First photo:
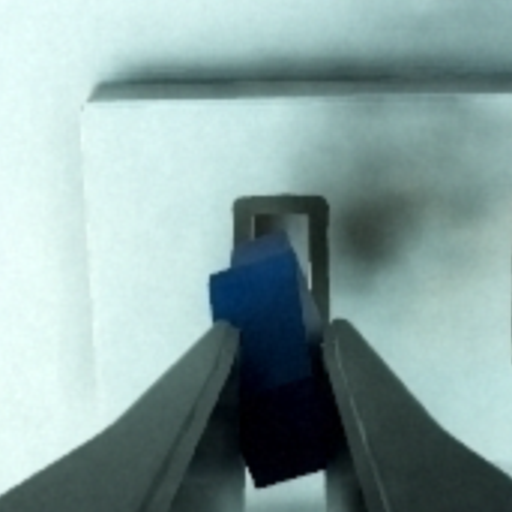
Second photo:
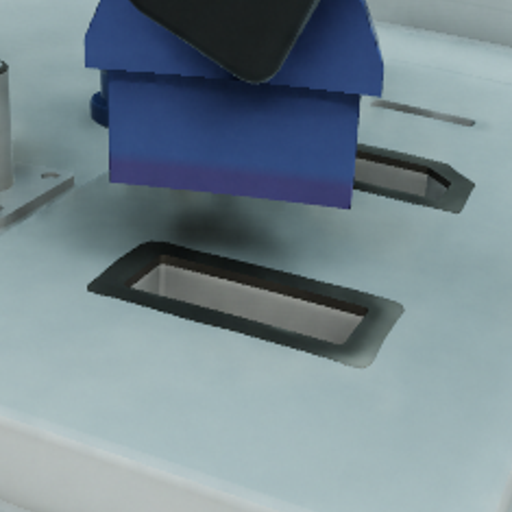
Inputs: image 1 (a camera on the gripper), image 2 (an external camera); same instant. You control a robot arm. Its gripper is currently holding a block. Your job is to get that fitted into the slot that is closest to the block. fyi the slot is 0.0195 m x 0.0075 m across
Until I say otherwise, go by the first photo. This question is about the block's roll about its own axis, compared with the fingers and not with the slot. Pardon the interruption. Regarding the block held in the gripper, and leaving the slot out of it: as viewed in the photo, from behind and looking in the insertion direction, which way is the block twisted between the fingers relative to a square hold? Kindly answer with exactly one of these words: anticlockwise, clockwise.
anticlockwise

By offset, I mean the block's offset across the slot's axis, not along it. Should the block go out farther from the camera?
Yes

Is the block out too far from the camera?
No

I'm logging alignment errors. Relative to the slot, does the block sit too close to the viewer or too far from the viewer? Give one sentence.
It sits too close to the viewer.

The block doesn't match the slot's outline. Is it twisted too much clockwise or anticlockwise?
anticlockwise

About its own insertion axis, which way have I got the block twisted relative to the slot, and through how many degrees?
Counterclockwise, through 19 degrees.

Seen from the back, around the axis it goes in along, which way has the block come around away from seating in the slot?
Counterclockwise
